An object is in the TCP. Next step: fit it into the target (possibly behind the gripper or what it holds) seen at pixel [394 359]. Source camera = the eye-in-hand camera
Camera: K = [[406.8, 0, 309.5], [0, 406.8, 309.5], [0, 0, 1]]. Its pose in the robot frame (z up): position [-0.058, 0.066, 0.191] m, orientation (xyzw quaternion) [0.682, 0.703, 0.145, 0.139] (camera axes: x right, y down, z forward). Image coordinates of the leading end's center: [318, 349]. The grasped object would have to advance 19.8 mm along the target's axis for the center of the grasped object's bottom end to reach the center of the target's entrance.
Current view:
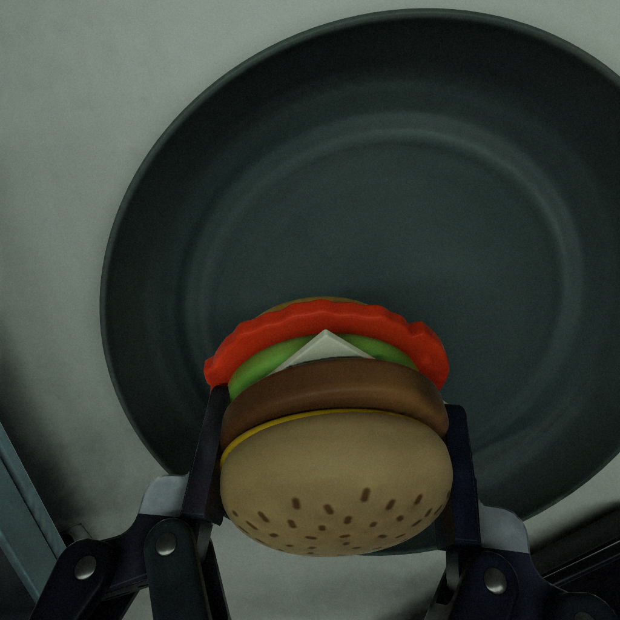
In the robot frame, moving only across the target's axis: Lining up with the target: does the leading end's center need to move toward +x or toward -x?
+x

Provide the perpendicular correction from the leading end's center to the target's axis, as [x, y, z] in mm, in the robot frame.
[14.7, 33.8, 0.0]

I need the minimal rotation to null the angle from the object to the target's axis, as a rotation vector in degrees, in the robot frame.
[4, -25, 0]

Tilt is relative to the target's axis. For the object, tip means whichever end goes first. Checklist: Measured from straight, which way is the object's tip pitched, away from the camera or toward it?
The tip is pitched 25° toward the camera.

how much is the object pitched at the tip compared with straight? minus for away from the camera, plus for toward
+25°

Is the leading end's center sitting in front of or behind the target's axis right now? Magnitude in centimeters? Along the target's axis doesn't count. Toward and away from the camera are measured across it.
in front, 2.33 cm

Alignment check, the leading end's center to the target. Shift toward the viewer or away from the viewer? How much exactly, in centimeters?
away, 2.33 cm
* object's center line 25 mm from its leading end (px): [323, 410]
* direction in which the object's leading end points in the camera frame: [-0.05, -0.74, 0.67]
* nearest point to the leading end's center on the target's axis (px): [404, 385]
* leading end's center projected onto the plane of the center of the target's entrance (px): [317, 326]
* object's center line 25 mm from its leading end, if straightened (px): [320, 387]
